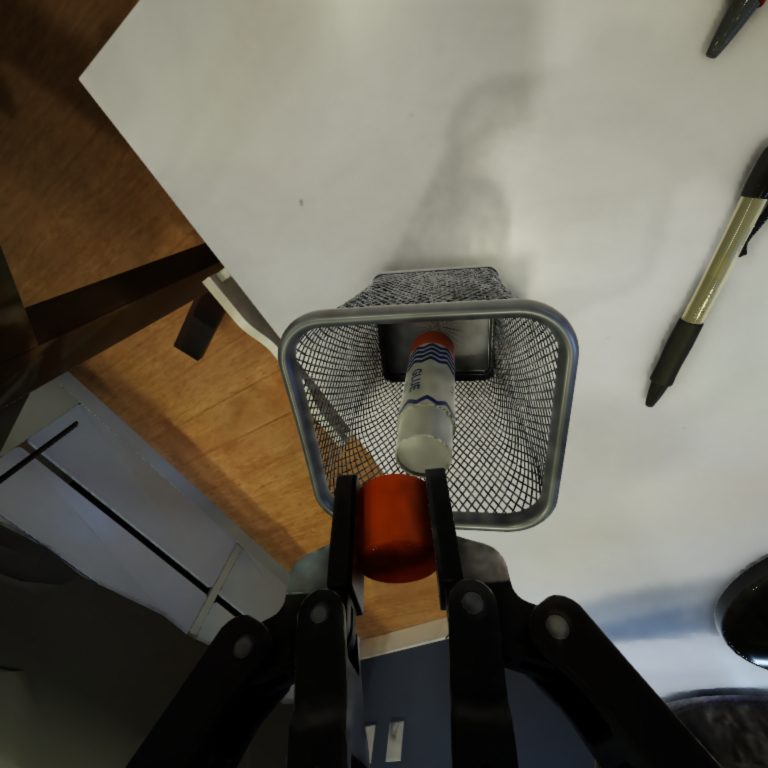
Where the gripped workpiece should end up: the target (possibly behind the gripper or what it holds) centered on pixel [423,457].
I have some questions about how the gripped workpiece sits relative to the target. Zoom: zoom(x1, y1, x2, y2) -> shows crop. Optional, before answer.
zoom(320, 370, 530, 580)
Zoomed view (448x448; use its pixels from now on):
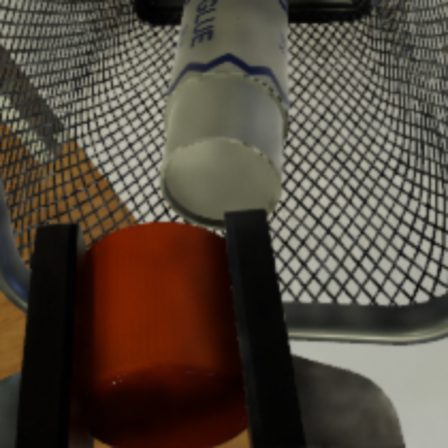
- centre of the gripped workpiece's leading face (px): [160, 271]
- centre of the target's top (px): [220, 185]
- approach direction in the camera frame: [0.15, -0.51, 0.85]
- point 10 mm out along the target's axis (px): [216, 222]
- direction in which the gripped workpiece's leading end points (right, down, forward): [-0.02, -0.64, 0.77]

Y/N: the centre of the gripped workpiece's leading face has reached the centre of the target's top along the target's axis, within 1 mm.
no
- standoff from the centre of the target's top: 24.5 mm
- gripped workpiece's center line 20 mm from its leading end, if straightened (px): [143, 374]
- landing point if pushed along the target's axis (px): [176, 174]

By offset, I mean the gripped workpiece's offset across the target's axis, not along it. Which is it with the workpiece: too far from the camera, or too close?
Too close to the camera, 1.3 mm.

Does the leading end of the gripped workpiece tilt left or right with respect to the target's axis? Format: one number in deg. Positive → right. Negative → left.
-10

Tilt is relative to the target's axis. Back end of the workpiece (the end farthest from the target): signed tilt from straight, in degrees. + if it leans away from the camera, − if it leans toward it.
8°
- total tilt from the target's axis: 13°
